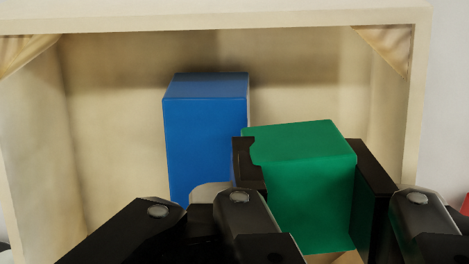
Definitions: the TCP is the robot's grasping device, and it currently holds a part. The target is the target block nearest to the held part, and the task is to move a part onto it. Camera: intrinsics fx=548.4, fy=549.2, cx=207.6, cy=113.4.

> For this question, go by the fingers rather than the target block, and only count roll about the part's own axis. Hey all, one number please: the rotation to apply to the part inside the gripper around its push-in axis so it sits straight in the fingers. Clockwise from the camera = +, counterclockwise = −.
6.1°
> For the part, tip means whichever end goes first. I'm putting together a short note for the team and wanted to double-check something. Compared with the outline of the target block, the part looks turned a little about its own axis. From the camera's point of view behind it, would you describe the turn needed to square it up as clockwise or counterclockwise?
Clockwise
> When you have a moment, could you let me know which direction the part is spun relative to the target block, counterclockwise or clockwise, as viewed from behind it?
Counterclockwise
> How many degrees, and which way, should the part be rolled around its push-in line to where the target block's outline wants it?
2.1° clockwise.
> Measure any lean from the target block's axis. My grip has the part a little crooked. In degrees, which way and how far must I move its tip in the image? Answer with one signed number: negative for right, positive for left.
-8.8°
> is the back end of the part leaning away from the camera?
no
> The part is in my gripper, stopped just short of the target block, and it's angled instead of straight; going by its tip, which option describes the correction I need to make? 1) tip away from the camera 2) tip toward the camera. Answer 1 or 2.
2
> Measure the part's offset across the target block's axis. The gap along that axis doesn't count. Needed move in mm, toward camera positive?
-14.9 mm
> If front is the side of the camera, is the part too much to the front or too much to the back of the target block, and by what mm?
Too much to the front, 14.9 mm.
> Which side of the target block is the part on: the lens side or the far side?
the lens side
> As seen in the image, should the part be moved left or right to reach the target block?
Left
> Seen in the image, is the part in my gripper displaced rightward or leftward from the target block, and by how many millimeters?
Rightward, 26.9 mm
